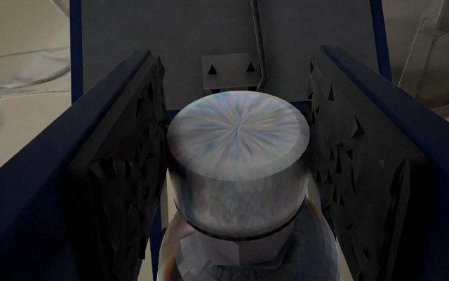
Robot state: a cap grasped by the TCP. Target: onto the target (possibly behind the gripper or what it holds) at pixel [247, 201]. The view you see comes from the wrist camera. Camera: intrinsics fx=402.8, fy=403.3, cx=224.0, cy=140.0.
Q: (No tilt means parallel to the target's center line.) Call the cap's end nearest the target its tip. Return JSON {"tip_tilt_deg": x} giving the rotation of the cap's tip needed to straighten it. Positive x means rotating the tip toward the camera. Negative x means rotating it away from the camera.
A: {"tip_tilt_deg": -11.5}
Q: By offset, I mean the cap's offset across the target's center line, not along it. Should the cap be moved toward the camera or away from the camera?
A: away from the camera
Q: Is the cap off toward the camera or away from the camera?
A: toward the camera
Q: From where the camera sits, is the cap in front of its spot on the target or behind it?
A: in front
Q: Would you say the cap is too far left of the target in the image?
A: Yes
